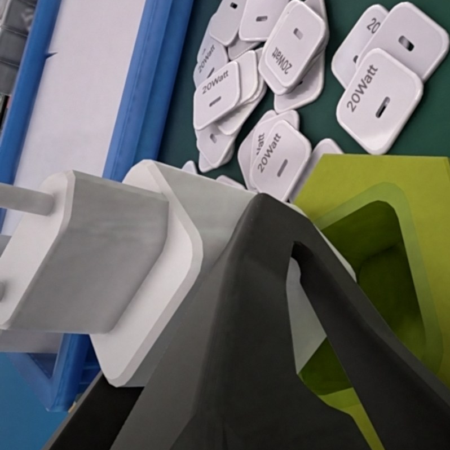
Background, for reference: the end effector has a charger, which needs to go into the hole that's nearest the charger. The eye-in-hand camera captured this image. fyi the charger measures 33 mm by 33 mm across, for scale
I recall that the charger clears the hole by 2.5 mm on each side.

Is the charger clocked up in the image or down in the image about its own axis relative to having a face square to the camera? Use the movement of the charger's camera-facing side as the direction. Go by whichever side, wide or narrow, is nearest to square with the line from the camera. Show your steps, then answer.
Across its leading end, its midline runs from x=250, y=340 to x=326, y=236
Square to the camera, that would run from x=276, y=361 to x=297, y=221
So it's rolled about 36° down in the image
=> down
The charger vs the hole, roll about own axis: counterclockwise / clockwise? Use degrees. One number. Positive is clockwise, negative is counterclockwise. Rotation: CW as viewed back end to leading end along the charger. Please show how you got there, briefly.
Across its leading end, its midline runs from x=250, y=340 to x=326, y=236
Matched to the hole, that would run from x=240, y=309 to x=341, y=267
So it's rolled about 31° counterclockwise
=> -31
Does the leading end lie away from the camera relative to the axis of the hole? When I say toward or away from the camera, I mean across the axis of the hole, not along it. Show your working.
Leading end at x=287, y=289, hole at x=347, y=297
Gap along the axis ≈ 7.8 mm
Pushed straight in, it lands at x=311, y=293
Its miss has a component of 35.7 px away from the camera
Scale that way ≈ 2.9 px/mm
Offset = 35.7 / 2.9 = 12.3 mm
=> yes
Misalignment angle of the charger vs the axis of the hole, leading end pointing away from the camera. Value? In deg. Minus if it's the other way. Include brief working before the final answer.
Leading end at x=287, y=289
50 mm back along its center line: x=95, y=260
If it were straight, that would be at x=79, y=261
The difference has a component of 13.2 px toward the camera
At about 1.94 px/mm, that's 13.2 / 1.94 = 6.8 mm
Its back end leans asin(6.8 / 50) = 8° that way, so its leading end points away from the camera
=> +8
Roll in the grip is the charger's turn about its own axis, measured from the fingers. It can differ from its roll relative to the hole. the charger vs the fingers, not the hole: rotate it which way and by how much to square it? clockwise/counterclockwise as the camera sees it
clockwise, 14°
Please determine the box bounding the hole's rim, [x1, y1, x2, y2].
[285, 190, 433, 401]
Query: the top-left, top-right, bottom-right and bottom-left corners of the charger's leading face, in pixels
x=290, y=195, x=368, y=284, x=283, y=394, x=222, y=294
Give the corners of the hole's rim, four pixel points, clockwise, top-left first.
x=285, y=250, x=391, y=190, x=433, y=364, x=304, y=401
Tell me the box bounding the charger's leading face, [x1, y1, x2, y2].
[222, 195, 368, 394]
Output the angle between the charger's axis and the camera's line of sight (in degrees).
43 deg
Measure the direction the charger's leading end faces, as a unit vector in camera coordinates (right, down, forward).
[0.67, 0.25, 0.70]
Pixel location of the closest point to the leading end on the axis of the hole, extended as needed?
x=322, y=294
